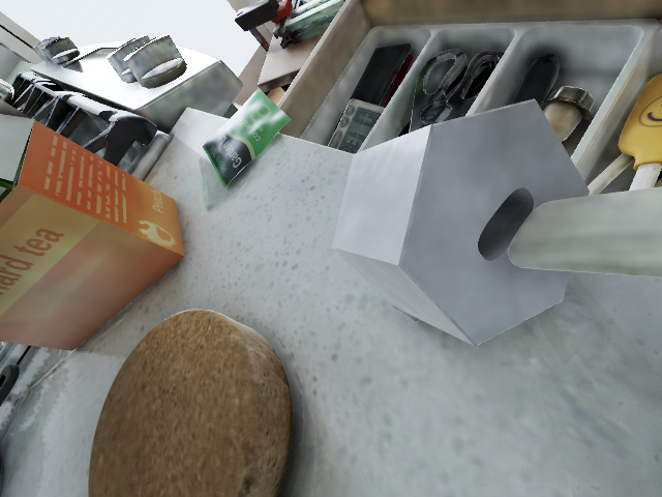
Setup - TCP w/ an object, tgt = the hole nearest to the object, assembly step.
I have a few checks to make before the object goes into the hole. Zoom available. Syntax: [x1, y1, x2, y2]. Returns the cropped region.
[372, 110, 662, 400]
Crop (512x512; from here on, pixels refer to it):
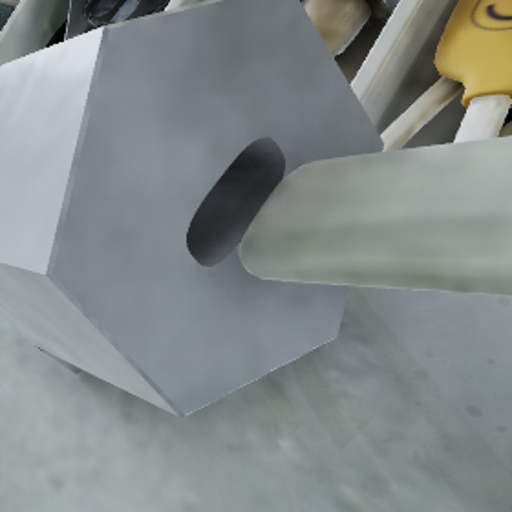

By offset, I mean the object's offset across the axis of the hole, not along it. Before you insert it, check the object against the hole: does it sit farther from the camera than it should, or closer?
Closer

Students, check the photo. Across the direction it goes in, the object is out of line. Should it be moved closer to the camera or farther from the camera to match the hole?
Farther

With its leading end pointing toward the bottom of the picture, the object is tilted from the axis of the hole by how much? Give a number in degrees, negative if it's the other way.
5

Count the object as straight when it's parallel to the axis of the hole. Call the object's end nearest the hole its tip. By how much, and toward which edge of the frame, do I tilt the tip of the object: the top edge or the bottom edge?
5° toward the top edge

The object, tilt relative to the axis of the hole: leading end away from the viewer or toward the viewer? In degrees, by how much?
away, 1°

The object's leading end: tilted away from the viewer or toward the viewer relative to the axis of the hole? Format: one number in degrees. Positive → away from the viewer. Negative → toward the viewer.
1
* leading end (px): (269, 219)
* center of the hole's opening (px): (237, 201)
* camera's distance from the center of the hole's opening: 9.5 cm
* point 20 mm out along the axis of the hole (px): (388, 207)
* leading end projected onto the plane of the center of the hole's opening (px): (222, 216)
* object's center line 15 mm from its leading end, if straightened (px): (395, 228)
